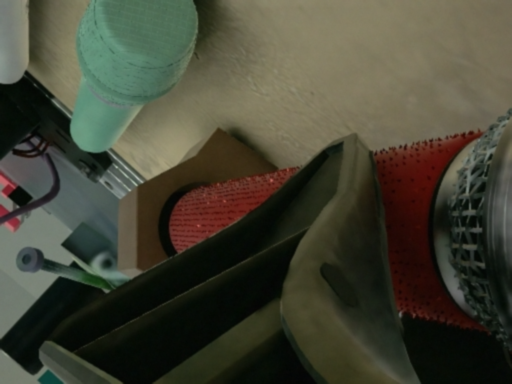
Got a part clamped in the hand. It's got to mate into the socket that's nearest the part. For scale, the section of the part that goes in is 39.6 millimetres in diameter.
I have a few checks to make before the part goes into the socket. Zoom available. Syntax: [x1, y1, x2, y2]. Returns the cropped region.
[140, 180, 300, 340]
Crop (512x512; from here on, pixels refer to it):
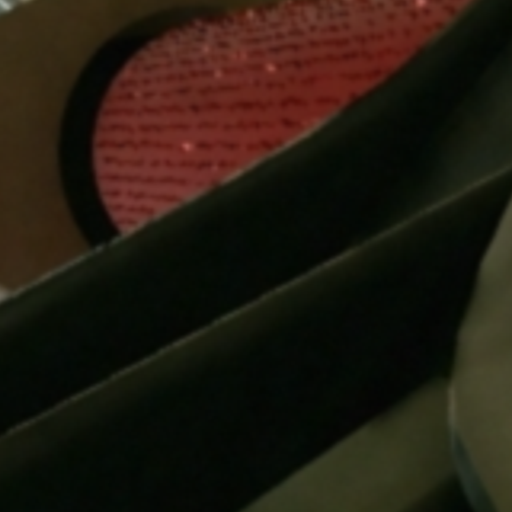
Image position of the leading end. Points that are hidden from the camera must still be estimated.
(216, 149)
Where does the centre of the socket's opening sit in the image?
(207, 153)
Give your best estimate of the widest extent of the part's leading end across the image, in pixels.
254 px
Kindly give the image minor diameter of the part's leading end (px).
241 px
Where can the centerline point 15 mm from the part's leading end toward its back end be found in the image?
(248, 150)
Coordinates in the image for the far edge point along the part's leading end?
(330, 116)
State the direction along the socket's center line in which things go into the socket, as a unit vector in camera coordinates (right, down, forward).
[-0.38, 0.15, 0.91]
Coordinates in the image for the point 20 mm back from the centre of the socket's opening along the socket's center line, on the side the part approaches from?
(249, 140)
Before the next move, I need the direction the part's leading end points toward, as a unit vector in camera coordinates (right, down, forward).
[-0.38, 0.05, 0.92]
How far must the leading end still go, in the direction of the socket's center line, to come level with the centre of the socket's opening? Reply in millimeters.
2.3 mm
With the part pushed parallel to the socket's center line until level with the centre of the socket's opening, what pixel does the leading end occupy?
(211, 151)
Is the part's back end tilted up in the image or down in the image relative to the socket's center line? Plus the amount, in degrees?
Down, 5.2°
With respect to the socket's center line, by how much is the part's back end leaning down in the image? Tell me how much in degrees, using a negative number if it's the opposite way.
+5.2
